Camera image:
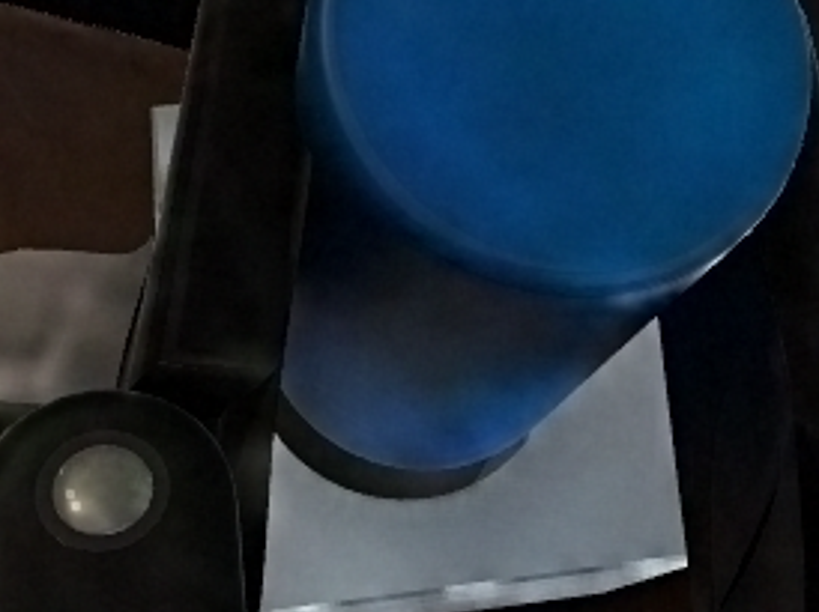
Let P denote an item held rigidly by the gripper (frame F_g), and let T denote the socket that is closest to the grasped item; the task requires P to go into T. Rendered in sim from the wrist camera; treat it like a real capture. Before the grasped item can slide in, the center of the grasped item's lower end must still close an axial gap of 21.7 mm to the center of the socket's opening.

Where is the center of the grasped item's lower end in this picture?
(421, 307)
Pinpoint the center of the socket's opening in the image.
(404, 338)
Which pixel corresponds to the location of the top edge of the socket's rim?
(408, 188)
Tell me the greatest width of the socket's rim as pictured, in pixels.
316
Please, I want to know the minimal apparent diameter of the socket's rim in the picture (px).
306
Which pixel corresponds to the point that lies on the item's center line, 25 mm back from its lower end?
(466, 224)
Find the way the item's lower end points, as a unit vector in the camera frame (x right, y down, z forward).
[-0.19, 0.37, 0.91]
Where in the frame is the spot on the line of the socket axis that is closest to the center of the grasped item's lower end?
(436, 285)
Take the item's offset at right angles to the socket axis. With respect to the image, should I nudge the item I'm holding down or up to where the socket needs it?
up
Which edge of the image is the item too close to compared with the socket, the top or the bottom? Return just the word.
bottom
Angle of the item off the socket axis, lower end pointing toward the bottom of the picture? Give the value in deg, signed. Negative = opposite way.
0.7
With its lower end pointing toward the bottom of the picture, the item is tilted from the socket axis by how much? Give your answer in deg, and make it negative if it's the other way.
0.7
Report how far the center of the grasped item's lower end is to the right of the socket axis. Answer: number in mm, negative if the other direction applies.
-1.3
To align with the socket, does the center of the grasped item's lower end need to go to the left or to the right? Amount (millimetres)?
1.3 mm right
